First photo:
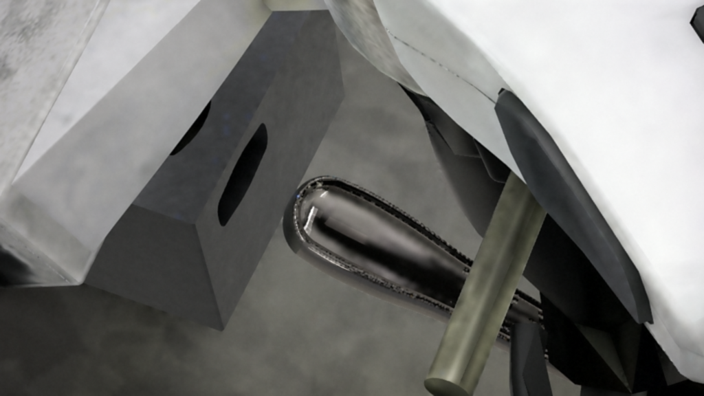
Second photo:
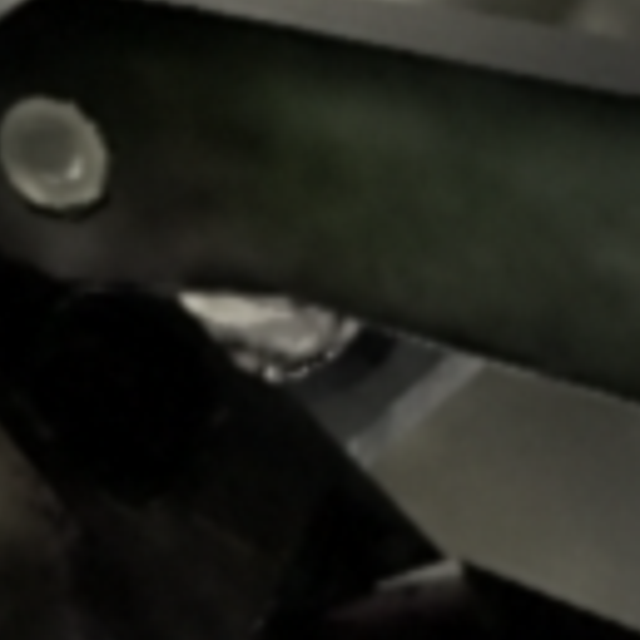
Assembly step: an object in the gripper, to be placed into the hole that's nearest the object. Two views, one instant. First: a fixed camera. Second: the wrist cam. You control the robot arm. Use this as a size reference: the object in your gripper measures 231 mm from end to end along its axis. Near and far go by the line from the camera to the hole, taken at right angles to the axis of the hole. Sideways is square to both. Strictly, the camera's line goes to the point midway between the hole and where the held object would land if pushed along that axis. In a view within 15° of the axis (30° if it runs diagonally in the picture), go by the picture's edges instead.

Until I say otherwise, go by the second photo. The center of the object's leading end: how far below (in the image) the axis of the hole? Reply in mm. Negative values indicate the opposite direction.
-0.5

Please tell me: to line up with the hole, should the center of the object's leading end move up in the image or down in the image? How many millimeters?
Down, 0.5 mm

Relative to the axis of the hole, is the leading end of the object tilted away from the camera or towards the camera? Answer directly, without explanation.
Towards

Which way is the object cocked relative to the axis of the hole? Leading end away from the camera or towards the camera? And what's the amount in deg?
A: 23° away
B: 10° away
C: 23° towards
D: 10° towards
D

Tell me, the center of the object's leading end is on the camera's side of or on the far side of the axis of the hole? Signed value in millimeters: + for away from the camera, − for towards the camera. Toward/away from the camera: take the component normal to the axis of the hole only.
-2.9

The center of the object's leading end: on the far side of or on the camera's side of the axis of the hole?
Camera's side
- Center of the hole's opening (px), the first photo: [243, 174]
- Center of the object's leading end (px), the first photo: [289, 200]
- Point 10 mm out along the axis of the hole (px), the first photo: [285, 188]
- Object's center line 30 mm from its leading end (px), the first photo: [413, 267]
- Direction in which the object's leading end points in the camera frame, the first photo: [-0.88, -0.47, -0.08]
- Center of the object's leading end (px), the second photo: [326, 328]
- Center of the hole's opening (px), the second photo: [338, 329]
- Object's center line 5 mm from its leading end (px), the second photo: [303, 318]
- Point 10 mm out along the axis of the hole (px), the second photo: [313, 336]
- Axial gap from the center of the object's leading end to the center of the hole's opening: 12.2 mm
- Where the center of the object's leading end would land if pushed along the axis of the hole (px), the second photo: [356, 320]
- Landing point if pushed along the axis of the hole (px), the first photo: [237, 183]
